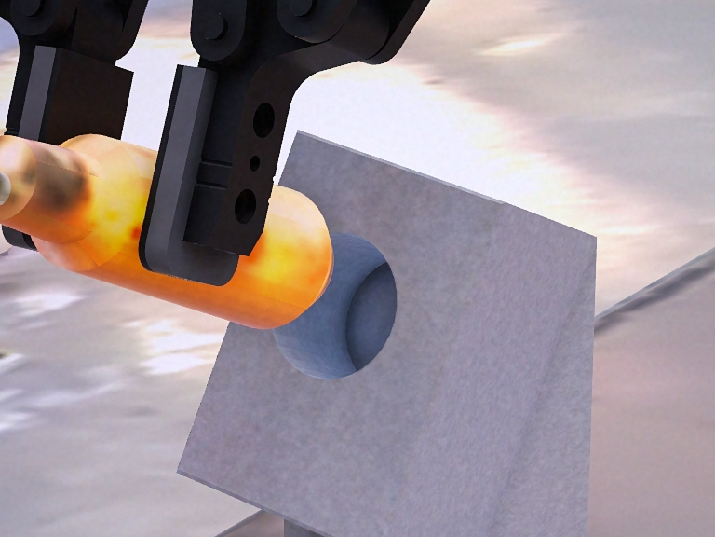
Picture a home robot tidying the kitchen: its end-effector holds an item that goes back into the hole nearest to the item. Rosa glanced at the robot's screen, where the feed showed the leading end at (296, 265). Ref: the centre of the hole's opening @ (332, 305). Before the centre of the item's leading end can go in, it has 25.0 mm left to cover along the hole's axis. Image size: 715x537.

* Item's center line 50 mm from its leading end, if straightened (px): (169, 228)
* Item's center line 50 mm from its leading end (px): (152, 225)

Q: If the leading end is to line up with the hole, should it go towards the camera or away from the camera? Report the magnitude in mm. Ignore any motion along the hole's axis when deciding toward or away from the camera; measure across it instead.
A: Away, 3.3 mm

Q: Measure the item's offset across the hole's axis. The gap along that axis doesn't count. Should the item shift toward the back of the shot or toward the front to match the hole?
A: Toward the back
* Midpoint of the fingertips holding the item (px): (122, 227)
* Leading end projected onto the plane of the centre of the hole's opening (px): (353, 281)
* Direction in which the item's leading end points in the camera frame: [0.53, 0.15, 0.84]

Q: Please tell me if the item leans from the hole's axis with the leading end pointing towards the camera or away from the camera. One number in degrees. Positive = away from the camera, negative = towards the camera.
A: -4

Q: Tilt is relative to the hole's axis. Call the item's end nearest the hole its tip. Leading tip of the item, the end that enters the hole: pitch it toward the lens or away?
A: Away
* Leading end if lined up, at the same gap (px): (275, 290)
